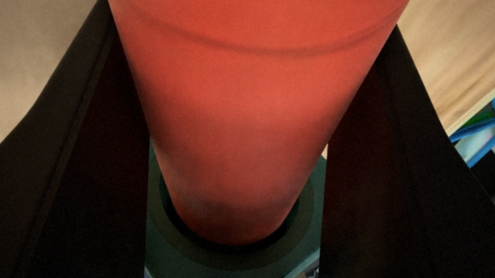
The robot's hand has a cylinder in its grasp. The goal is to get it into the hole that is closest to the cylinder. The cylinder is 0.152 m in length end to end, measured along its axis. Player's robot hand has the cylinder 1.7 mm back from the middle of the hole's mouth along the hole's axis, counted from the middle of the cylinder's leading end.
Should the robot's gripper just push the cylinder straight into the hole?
No. Tilt the cylinder's rear end 6 degrees away from the viewer, pivoting on its leading end. Then guide it straight in.

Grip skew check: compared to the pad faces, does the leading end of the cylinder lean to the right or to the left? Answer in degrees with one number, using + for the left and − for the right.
2

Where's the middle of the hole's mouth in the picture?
[229, 186]

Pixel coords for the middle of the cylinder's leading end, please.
[231, 184]

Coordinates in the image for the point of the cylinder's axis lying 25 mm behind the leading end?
[235, 146]

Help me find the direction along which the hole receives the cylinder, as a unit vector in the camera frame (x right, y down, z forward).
[-0.08, 0.56, 0.82]

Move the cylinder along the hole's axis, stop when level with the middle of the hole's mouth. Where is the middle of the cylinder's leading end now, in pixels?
[230, 186]

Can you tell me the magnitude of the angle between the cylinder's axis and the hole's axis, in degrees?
6 degrees
